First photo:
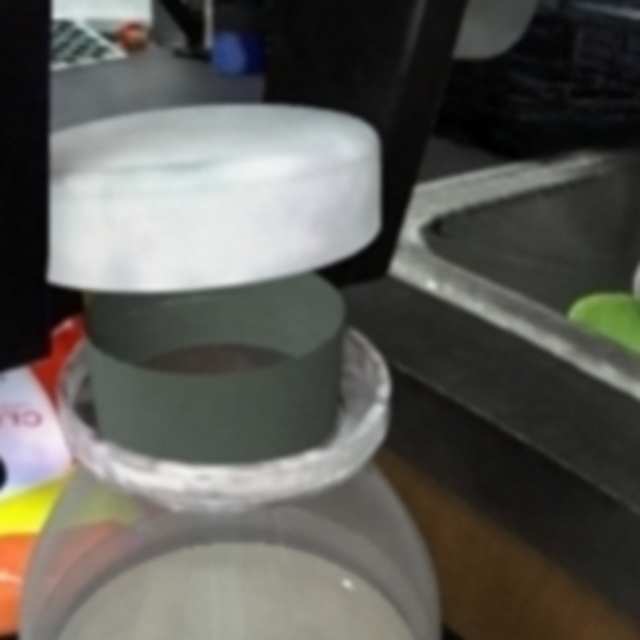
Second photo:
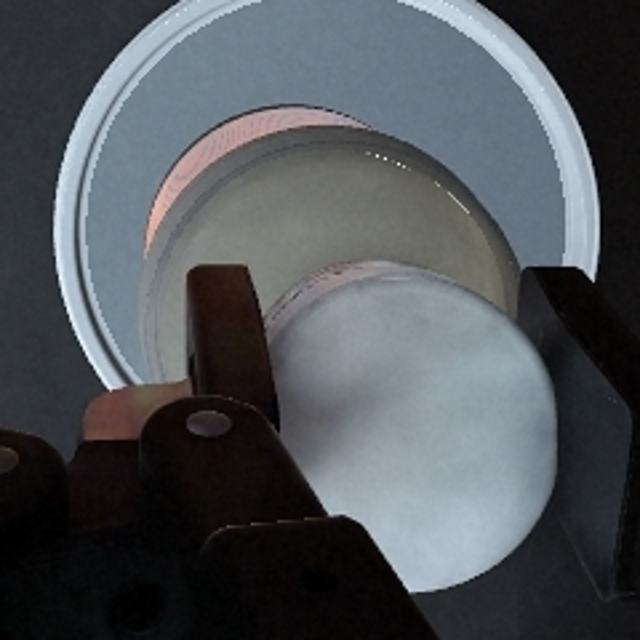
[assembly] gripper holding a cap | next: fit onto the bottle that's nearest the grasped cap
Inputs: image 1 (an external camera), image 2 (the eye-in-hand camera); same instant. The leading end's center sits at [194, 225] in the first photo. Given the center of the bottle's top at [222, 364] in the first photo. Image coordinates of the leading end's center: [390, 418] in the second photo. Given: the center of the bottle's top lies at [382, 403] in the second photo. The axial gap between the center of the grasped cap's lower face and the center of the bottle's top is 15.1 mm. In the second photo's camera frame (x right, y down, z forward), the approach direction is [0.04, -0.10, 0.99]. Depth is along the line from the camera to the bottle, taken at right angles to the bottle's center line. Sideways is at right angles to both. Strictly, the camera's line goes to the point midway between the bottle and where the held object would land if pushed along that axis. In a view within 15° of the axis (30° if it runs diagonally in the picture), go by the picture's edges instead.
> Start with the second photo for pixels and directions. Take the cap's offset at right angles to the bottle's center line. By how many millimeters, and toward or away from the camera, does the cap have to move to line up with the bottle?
2.6 mm away from the camera.
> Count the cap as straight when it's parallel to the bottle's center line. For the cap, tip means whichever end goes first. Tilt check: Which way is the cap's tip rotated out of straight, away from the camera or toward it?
The tip is rotated 3.6° away from the camera.
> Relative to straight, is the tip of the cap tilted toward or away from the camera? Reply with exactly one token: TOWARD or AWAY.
AWAY
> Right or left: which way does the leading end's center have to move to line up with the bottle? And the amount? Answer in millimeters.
0.0 mm
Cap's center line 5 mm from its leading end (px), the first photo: [189, 175]
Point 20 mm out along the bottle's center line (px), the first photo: [216, 180]
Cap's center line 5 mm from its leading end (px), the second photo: [397, 428]
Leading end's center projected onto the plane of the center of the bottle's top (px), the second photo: [371, 385]
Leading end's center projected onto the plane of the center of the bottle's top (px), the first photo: [201, 359]
